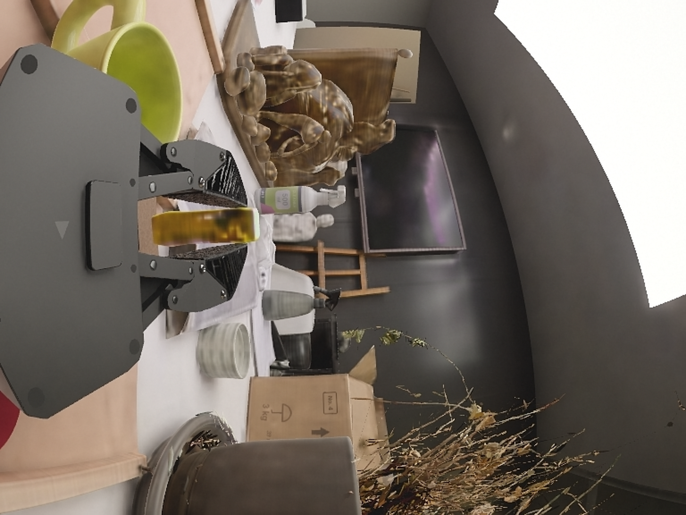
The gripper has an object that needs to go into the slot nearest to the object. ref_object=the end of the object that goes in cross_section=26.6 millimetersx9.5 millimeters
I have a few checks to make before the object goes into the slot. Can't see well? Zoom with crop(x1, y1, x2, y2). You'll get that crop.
crop(110, 150, 280, 320)
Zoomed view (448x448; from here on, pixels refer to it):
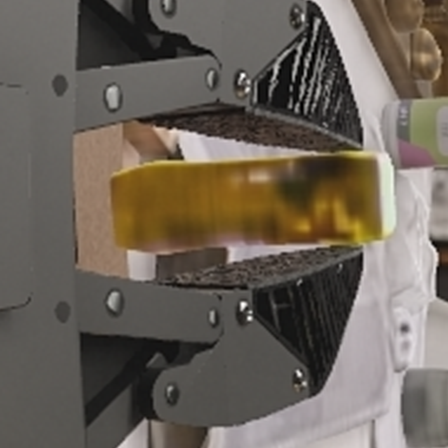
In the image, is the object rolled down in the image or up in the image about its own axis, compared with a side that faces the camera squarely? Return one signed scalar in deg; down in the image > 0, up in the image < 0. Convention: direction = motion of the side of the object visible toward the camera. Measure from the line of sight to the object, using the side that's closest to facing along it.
4.0
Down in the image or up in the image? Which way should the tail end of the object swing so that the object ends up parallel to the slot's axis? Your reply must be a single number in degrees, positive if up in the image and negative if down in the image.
0.6
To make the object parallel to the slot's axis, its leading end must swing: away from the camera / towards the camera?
Towards
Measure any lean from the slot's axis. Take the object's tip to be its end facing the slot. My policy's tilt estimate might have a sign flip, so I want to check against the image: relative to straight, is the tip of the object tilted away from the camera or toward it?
The tip is tilted away from the camera.
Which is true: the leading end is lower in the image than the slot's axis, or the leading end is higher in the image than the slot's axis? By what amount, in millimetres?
Higher, 0.6 mm
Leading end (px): (118, 210)
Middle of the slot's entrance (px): (62, 217)
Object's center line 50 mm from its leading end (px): (248, 202)
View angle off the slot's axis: 52.6 degrees
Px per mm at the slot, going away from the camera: 1.8
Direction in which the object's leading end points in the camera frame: [-0.99, 0.00, 0.14]
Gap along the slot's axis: 21.3 mm
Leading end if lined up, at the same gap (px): (116, 212)
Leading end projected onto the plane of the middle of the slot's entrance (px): (65, 215)
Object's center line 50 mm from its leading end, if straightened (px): (264, 199)
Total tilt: 10.9 degrees
